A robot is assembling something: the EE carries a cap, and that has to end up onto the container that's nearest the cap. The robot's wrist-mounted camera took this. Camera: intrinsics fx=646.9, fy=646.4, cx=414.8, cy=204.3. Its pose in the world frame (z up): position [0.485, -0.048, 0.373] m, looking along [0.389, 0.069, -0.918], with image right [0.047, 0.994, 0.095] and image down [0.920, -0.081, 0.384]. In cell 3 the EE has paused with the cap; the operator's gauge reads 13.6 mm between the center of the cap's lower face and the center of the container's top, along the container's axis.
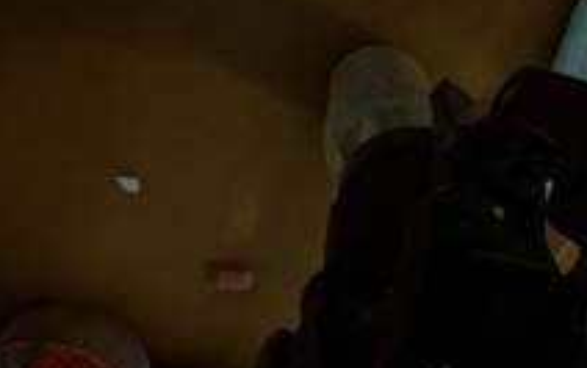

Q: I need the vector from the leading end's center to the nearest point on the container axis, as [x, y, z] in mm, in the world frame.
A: [-6.6, -5.0, 0.0]
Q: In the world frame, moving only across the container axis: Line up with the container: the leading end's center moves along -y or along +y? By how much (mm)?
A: -y, 5.0 mm
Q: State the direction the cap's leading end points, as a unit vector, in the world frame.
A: [-0.17, 0.06, -0.98]
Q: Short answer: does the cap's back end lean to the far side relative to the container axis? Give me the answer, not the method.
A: Yes
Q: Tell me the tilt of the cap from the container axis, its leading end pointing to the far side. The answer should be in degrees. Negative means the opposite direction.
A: -9
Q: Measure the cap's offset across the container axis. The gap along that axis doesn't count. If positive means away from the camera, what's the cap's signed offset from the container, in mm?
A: +7.3 mm
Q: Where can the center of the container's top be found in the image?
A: (391,159)
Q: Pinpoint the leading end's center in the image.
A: (413,194)
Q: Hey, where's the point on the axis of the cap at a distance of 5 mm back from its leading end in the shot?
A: (414,204)
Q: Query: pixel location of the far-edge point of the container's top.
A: (404,216)
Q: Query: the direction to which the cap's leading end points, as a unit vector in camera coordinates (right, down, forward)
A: [-0.04, -0.54, 0.84]
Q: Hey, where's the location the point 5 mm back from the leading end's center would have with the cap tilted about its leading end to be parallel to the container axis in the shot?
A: (415,201)
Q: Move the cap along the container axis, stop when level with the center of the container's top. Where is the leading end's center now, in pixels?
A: (409,178)
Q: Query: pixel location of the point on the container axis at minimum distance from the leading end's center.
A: (394,174)
